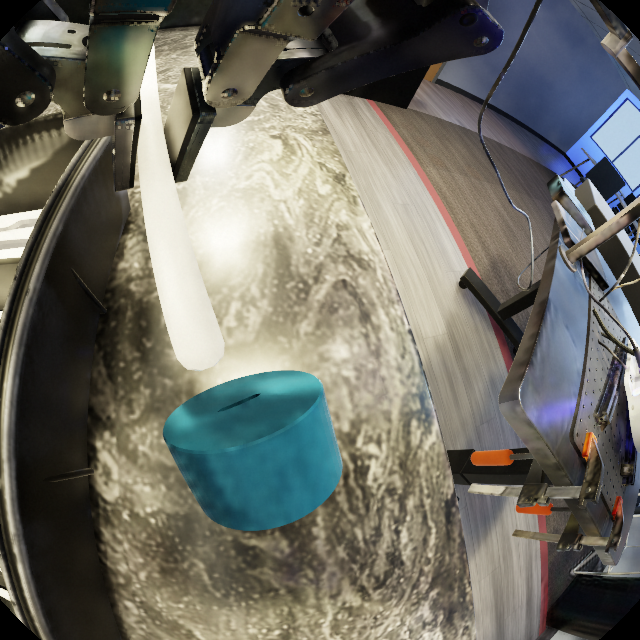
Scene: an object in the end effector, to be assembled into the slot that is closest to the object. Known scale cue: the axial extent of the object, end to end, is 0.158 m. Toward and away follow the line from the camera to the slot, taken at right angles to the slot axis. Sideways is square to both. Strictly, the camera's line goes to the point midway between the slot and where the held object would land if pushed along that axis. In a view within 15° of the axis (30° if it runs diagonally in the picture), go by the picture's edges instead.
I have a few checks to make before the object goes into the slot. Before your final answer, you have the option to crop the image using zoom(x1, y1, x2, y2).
zoom(0, 140, 390, 530)
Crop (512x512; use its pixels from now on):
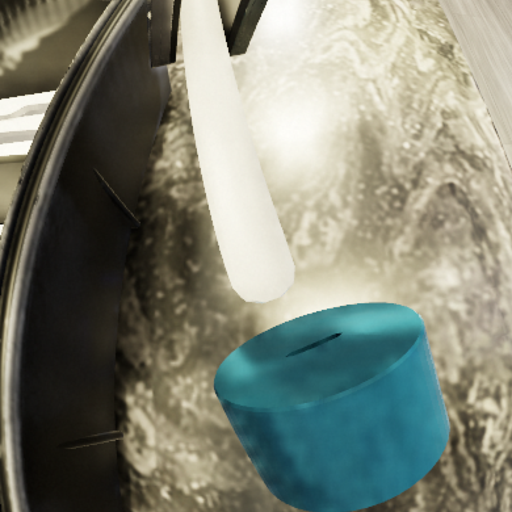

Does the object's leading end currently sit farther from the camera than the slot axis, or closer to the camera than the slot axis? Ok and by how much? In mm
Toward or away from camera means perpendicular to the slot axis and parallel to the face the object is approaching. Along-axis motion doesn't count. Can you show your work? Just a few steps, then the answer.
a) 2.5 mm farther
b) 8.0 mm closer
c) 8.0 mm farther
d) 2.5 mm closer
Leading end at [273, 299], slot at [315, 344]
Gap along the axis ≈ 14.1 mm
Pushed straight in, it lands at [297, 366]
Its miss has a component of 15.0 px closer to the camera
Scale that way ≈ 1.88 px/mm
Offset = 15.0 / 1.88 = 8.0 mm
So: b

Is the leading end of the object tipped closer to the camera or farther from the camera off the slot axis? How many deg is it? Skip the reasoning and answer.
closer, 14°

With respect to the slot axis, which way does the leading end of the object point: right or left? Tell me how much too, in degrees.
right, 4°

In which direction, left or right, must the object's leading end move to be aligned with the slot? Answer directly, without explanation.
right

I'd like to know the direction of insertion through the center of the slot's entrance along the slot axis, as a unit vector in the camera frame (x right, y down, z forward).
[0.23, 0.96, 0.18]

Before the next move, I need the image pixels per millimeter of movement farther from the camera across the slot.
1.7

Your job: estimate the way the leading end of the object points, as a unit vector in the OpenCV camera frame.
[0.37, 0.93, -0.02]

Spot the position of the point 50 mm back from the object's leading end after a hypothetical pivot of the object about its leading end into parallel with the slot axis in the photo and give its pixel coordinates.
[213, 38]
